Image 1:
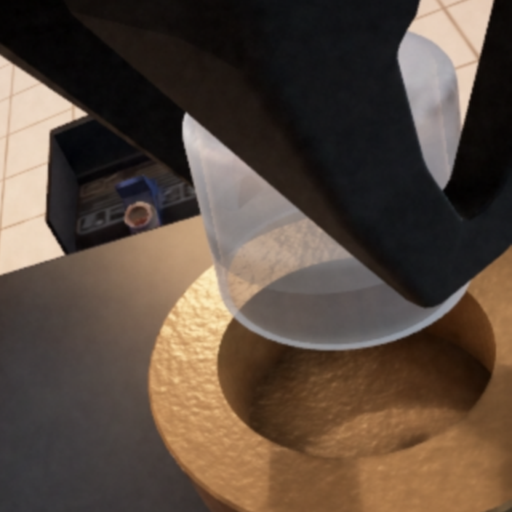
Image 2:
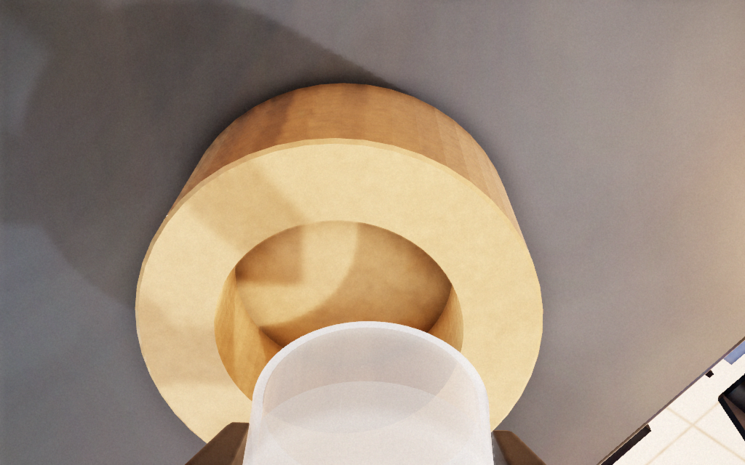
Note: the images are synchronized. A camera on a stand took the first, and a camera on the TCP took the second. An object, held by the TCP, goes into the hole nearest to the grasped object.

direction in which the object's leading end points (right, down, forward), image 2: [0.02, -0.54, 0.84]
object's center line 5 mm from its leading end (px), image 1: [332, 245]
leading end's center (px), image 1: [335, 268]

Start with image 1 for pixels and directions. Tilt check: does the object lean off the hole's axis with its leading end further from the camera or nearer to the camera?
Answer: nearer

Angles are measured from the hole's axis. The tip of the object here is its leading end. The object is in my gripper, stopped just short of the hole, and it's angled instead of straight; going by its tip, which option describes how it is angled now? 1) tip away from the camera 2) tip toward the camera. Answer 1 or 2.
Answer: 2
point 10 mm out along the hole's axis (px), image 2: [335, 370]

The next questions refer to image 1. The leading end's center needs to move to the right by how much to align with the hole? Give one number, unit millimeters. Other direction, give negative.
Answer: -3.1

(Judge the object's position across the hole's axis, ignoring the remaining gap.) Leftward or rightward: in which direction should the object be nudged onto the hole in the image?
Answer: Leftward
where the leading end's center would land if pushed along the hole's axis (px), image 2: [371, 372]
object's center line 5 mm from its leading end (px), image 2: [369, 436]
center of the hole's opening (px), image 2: [338, 333]
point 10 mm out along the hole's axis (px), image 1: [328, 312]
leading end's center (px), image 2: [370, 411]

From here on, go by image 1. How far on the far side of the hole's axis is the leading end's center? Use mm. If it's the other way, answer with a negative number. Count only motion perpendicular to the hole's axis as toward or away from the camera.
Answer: 8.4

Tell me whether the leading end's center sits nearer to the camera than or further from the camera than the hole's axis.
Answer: further
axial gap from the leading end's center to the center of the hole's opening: 10.0 mm
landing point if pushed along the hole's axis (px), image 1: [349, 306]

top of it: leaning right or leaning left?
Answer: right

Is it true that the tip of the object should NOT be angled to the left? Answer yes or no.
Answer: yes
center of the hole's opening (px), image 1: [342, 349]

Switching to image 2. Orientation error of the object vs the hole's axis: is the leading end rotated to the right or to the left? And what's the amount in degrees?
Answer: 0°
